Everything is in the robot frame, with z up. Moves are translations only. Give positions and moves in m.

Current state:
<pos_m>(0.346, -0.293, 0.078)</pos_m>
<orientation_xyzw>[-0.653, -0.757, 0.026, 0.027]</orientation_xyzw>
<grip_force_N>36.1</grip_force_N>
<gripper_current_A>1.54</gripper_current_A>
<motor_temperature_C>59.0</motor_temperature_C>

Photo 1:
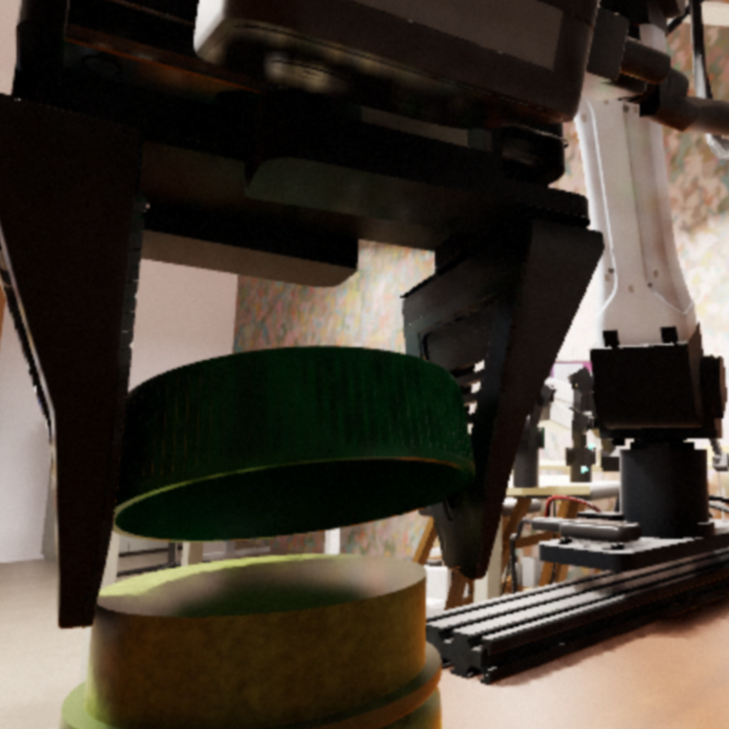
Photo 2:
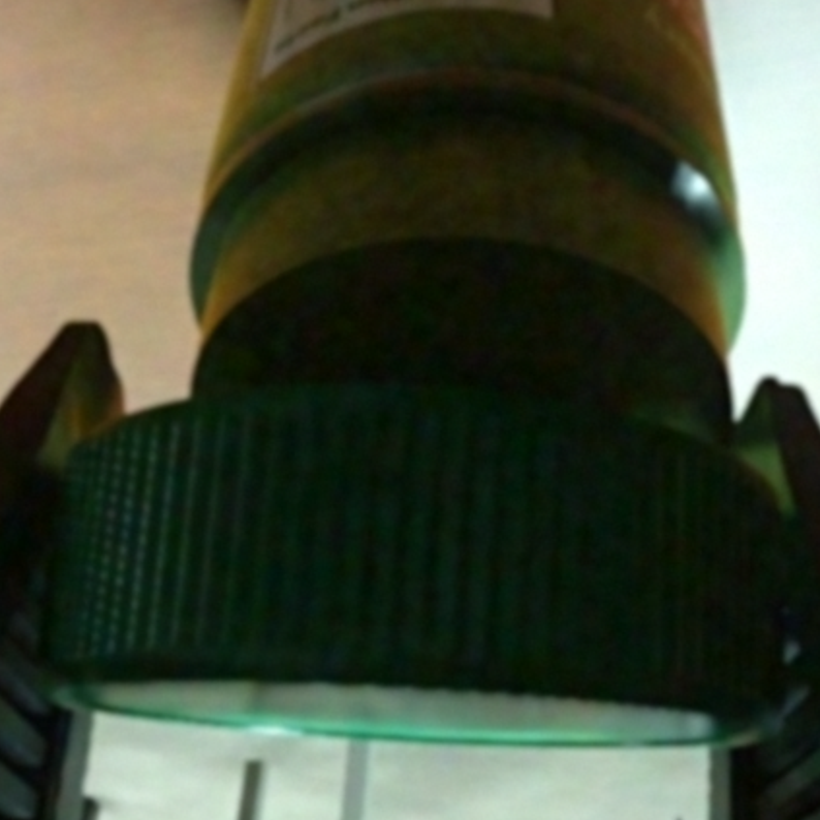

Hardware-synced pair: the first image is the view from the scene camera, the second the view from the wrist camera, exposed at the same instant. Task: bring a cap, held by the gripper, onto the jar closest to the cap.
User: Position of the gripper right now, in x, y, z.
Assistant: (0.346, -0.293, 0.078)
